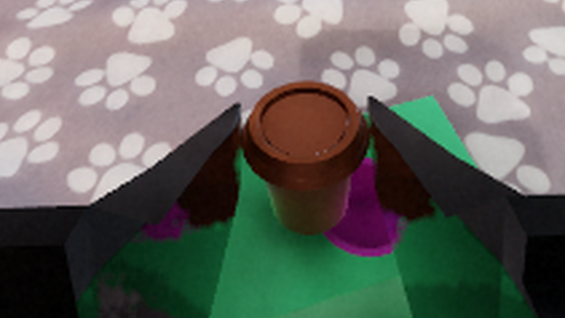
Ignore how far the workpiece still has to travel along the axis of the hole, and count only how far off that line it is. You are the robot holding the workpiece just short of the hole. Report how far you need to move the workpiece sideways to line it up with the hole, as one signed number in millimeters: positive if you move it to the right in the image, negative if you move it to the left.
+15.0 mm

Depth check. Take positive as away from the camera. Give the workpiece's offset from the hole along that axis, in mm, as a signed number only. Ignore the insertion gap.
-1.8

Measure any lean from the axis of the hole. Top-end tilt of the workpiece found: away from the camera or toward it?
The top end is tilted 6° away from the camera.

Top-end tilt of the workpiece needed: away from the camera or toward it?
The top end needs tilting 6° toward the camera.
